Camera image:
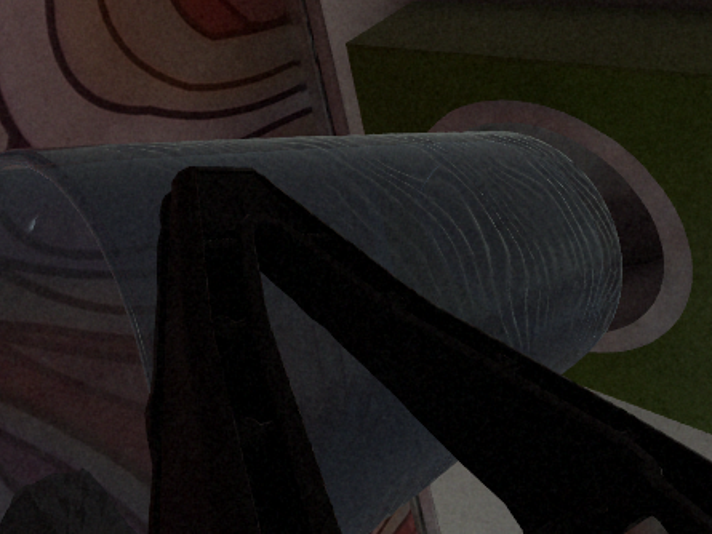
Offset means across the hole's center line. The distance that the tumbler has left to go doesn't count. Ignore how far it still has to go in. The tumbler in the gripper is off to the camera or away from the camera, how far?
To the camera, 2 mm.
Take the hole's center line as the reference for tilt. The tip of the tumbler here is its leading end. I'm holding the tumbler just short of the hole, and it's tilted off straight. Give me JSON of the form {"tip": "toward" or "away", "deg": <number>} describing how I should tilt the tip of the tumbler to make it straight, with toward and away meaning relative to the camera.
{"tip": "toward", "deg": 17}
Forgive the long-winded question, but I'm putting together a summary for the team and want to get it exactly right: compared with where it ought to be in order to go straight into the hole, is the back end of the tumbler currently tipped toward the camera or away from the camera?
Toward
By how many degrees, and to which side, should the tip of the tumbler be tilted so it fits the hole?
16° to the left
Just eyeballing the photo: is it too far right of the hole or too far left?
It's too far left.
